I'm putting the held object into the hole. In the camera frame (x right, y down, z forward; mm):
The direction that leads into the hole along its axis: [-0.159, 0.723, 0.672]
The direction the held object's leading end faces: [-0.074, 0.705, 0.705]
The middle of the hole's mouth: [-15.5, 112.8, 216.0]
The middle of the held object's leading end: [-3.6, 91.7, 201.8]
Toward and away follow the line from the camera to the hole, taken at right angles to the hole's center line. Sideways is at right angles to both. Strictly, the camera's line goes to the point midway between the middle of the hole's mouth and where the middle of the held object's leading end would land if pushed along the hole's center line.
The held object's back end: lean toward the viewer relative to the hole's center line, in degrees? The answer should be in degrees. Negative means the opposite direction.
3
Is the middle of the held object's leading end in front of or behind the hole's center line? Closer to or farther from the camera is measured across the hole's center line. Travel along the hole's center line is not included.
Behind
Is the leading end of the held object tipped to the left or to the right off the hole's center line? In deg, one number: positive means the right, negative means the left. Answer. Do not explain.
4
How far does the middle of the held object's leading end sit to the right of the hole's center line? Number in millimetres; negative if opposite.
6.3
